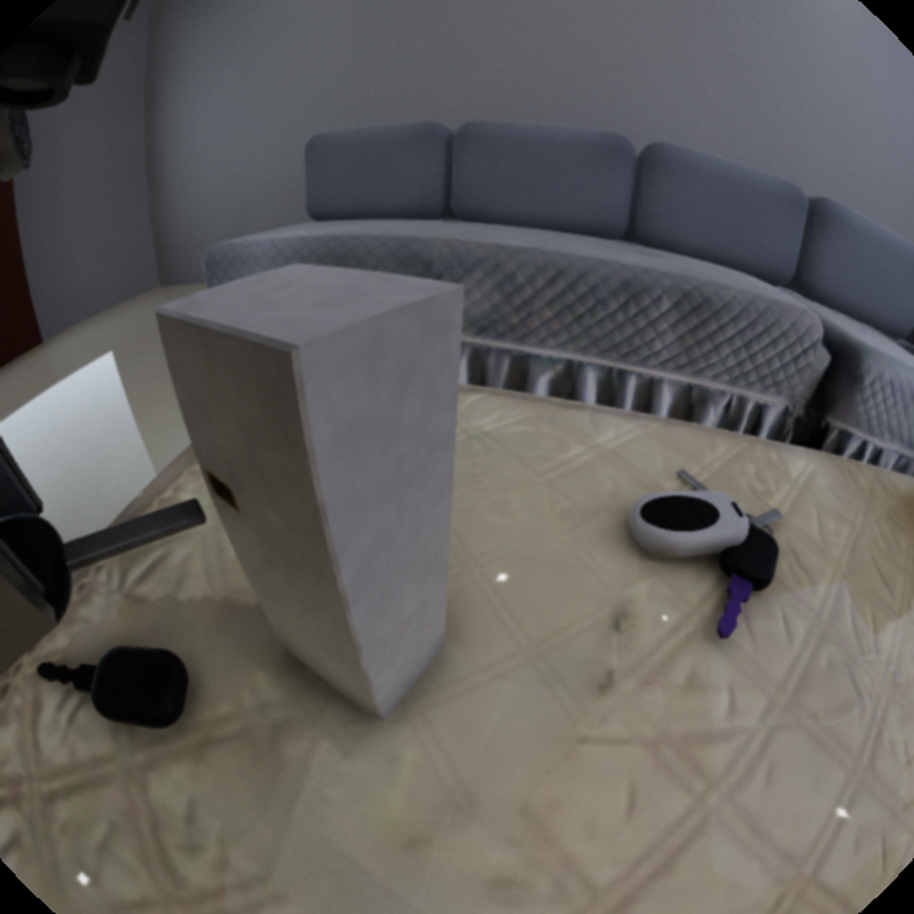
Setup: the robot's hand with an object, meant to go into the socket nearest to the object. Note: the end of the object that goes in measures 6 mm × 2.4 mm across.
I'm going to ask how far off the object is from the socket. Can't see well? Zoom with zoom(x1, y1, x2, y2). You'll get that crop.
zoom(80, 450, 270, 640)
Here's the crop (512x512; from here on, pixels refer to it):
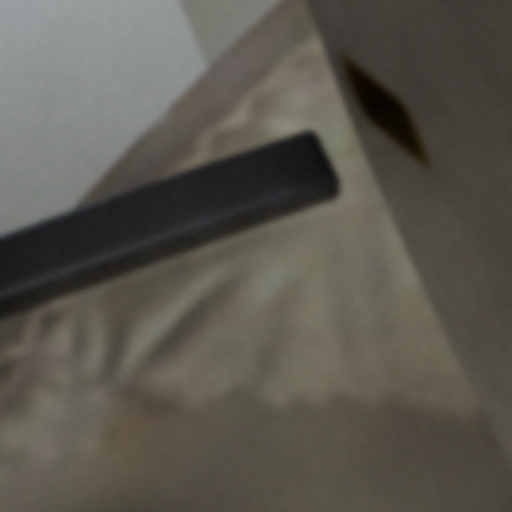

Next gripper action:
Tilt the object's back end 15° toward the bottom of the picture and 2° to the near side, pivoting on its leading end. Twist it 13° counterclockwise, as seen from its back end. Shift the object 5.6 mm to the near side. Then slide it straight in.
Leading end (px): (329, 161)
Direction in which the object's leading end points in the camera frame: [0.66, -0.26, 0.71]
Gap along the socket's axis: 4.3 mm
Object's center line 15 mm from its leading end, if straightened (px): (171, 275)
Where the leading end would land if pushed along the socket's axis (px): (373, 131)
